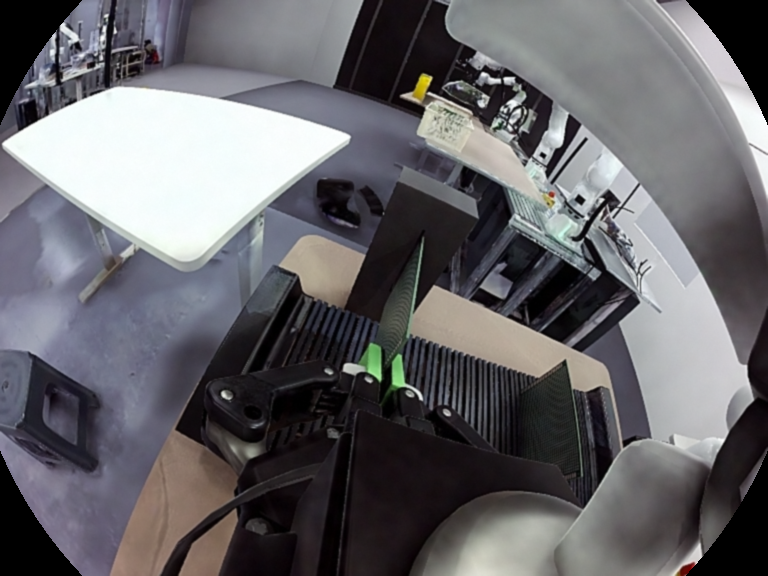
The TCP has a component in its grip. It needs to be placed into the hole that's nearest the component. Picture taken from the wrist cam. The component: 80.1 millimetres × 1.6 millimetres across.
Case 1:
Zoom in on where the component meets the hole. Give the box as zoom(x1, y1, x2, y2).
zoom(280, 200, 520, 440)
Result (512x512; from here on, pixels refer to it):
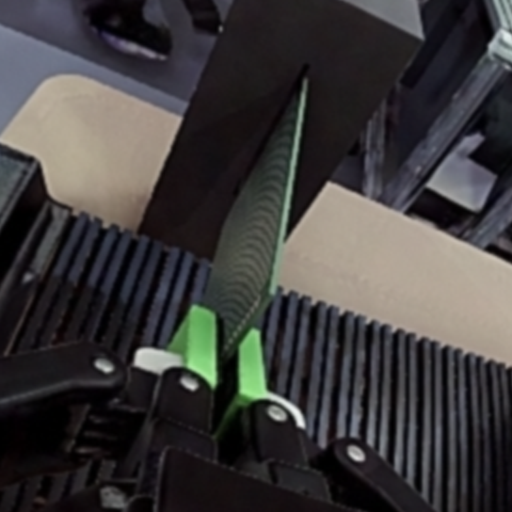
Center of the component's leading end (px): (263, 156)
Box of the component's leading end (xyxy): [224, 77, 307, 223]
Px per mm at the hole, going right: 2.3
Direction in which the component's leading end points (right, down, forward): [0.18, -0.55, 0.82]
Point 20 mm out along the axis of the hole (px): (260, 166)
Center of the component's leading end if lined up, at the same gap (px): (263, 152)
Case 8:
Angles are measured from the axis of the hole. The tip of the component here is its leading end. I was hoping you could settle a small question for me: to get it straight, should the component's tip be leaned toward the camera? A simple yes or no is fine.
Yes
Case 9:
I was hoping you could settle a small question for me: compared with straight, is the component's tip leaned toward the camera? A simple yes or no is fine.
No
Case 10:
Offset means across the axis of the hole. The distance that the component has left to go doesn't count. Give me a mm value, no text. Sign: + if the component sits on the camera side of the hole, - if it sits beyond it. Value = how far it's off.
-1.9
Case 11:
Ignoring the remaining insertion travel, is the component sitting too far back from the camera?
Yes.
